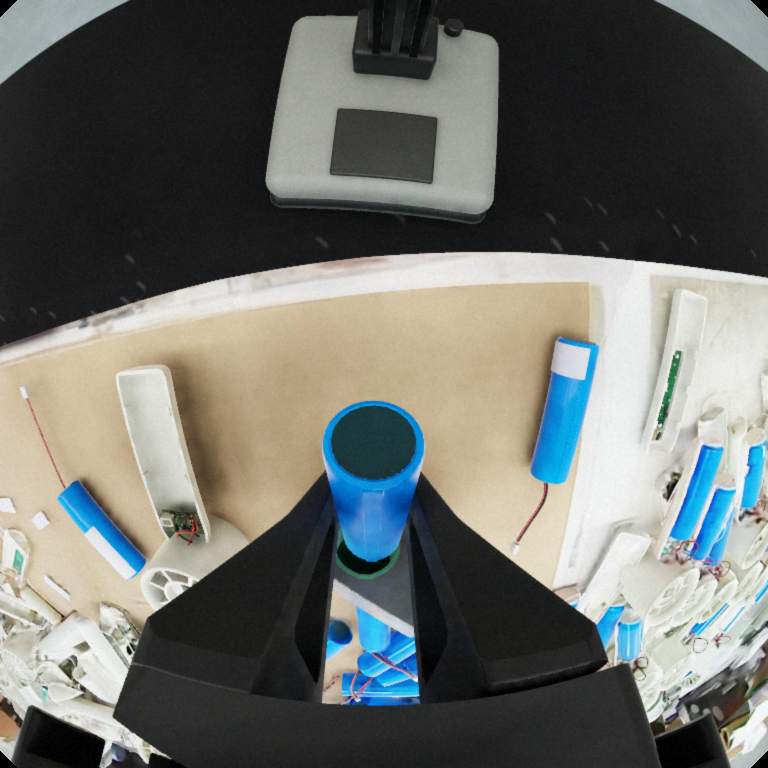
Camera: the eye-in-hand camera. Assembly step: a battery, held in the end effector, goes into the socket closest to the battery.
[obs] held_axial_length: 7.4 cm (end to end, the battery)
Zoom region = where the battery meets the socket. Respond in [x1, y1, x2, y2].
[300, 420, 500, 620]
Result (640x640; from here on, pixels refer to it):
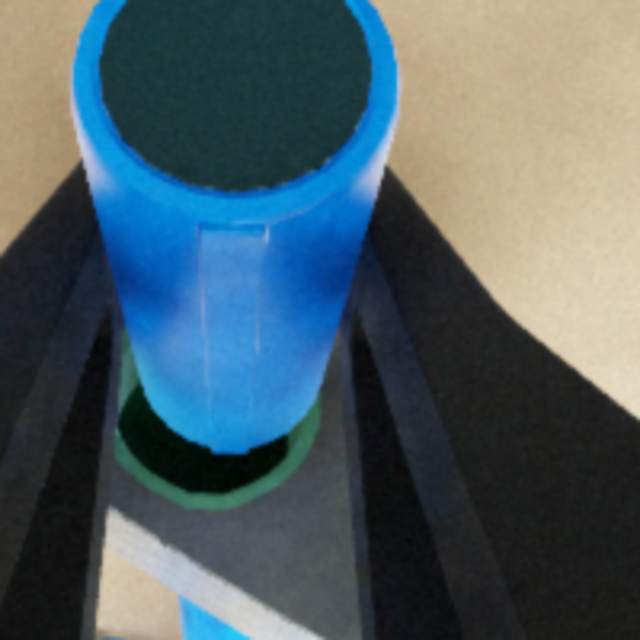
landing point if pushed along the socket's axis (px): [230, 370]
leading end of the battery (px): [231, 367]
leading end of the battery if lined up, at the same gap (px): [210, 397]
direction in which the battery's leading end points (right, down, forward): [-0.03, 0.62, 0.78]
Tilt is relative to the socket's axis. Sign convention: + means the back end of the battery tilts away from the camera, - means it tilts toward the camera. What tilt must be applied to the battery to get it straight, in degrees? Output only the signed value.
+2
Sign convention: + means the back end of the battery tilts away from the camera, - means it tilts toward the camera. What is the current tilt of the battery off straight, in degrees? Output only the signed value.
-2
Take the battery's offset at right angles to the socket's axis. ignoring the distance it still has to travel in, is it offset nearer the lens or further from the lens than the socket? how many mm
further from the lens, 4.4 mm
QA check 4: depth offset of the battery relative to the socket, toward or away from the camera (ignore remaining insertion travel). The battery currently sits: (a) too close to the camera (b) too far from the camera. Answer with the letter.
b
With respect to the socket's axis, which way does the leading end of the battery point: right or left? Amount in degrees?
right, 3°
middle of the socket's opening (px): [209, 400]
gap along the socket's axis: 1.4 mm
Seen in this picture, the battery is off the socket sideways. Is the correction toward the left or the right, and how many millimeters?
Toward the left, 1.7 mm
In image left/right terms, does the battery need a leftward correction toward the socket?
Yes
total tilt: 4°
